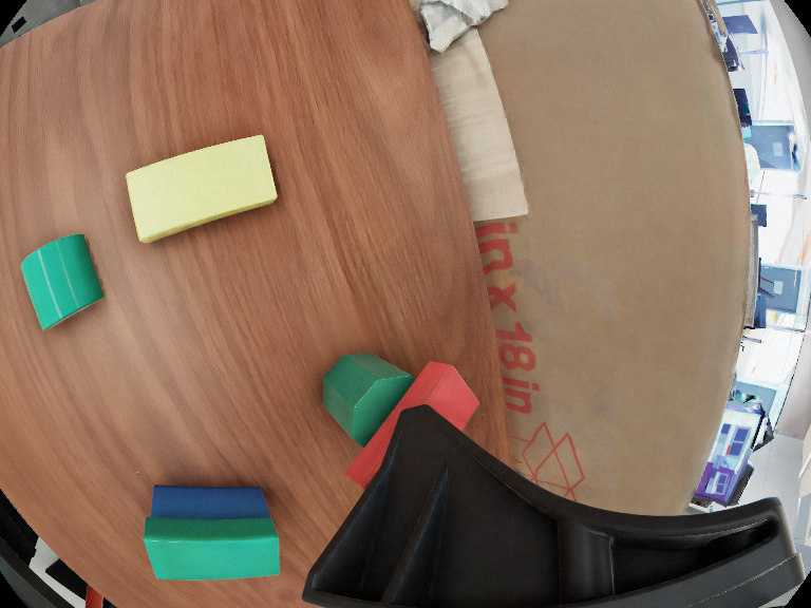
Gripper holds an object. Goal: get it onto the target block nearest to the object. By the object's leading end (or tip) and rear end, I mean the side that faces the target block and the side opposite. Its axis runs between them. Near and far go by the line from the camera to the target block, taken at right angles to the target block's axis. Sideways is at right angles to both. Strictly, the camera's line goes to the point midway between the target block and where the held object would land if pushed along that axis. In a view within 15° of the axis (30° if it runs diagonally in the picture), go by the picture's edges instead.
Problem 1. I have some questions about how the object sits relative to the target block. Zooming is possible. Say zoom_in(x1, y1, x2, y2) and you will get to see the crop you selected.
zoom_in(290, 340, 500, 550)
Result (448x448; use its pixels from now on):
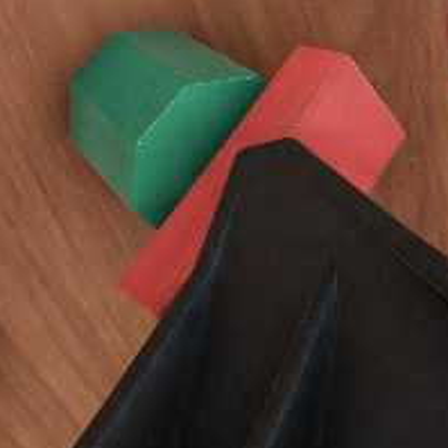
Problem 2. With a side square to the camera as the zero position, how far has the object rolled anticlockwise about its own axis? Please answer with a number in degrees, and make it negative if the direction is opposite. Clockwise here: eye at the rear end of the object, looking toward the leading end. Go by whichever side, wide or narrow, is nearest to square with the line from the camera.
-13
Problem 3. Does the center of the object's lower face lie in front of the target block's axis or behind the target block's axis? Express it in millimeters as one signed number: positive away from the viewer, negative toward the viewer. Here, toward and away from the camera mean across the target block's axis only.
6.0
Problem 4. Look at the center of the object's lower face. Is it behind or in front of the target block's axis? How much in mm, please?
6.0 mm behind
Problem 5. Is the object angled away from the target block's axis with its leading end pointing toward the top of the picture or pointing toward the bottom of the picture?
down
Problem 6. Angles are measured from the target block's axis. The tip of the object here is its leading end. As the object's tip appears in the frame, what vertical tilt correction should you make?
Tip tilted up
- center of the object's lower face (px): (249, 197)
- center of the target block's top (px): (219, 164)
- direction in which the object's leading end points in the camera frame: [-0.62, -0.01, 0.78]
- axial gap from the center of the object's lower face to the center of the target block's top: 6.9 mm
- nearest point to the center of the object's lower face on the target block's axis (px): (237, 178)
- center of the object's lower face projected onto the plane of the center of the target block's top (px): (231, 184)
